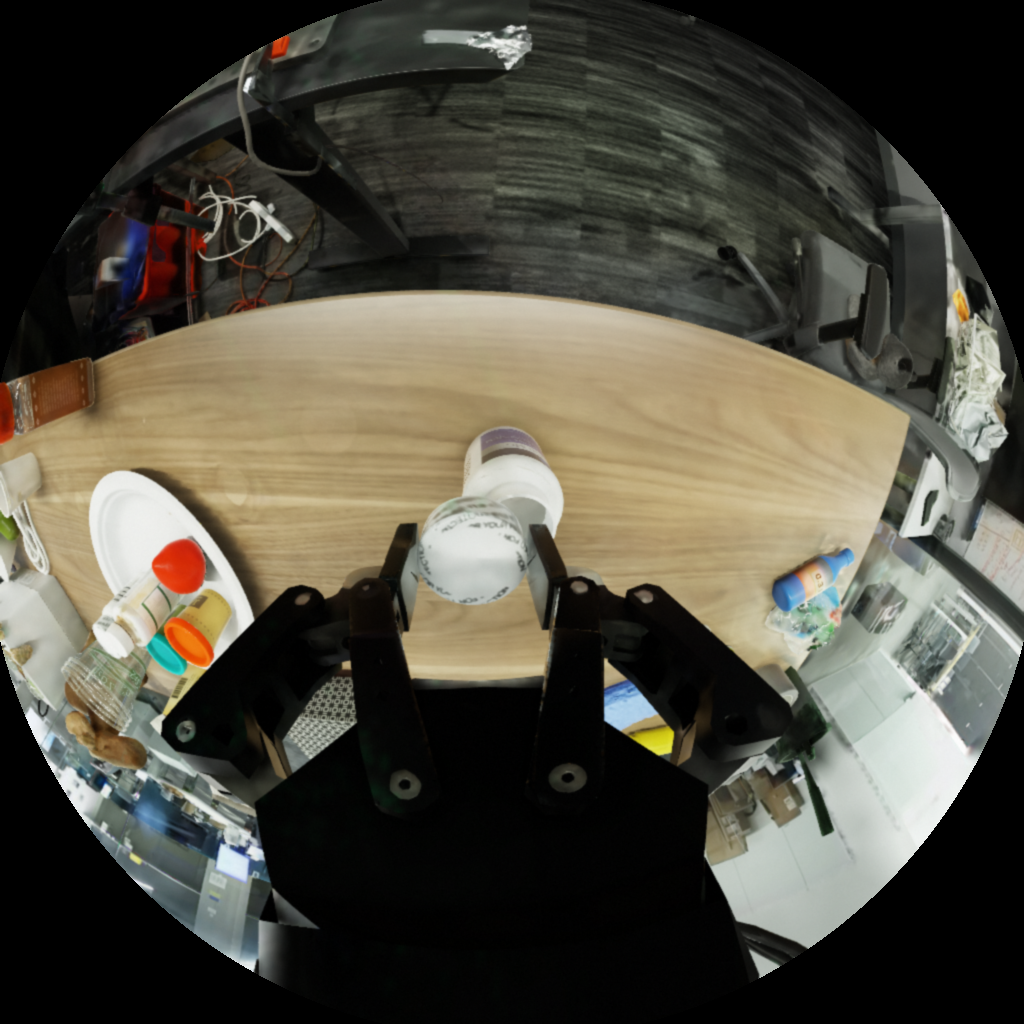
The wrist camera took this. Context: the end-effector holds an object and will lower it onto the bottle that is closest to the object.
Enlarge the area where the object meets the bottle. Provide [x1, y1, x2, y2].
[310, 370, 620, 680]
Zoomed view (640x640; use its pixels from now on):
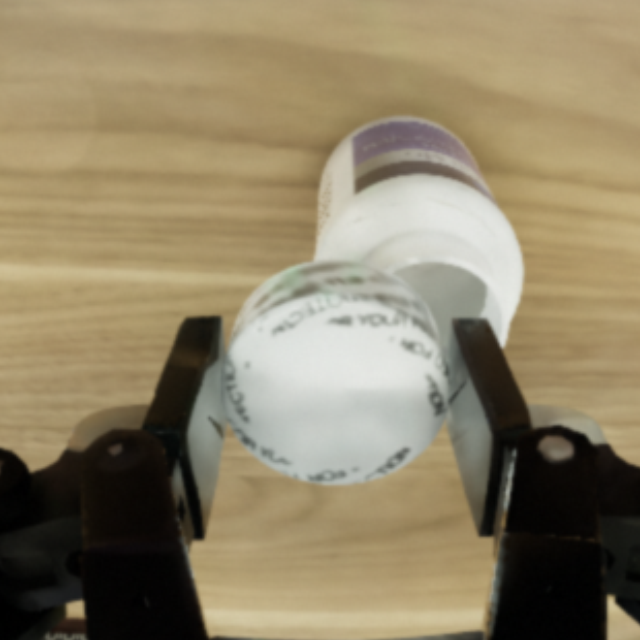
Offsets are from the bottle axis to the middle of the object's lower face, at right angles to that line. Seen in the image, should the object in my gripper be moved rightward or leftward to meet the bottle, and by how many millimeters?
Rightward, 18.3 mm
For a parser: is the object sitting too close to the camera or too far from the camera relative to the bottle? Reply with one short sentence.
It is too far from the camera.
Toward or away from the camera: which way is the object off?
Away from the camera
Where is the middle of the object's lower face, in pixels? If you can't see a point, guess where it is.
(335, 349)
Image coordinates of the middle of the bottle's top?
(429, 329)
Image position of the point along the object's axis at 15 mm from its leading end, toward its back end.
(336, 394)
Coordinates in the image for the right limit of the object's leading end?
(438, 338)
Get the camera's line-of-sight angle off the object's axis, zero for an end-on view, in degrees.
31°
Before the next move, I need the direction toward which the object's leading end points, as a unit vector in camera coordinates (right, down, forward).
[-0.10, -0.45, 0.89]
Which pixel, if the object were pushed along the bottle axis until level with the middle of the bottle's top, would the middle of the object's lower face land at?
(335, 342)
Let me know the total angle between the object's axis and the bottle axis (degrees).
1°
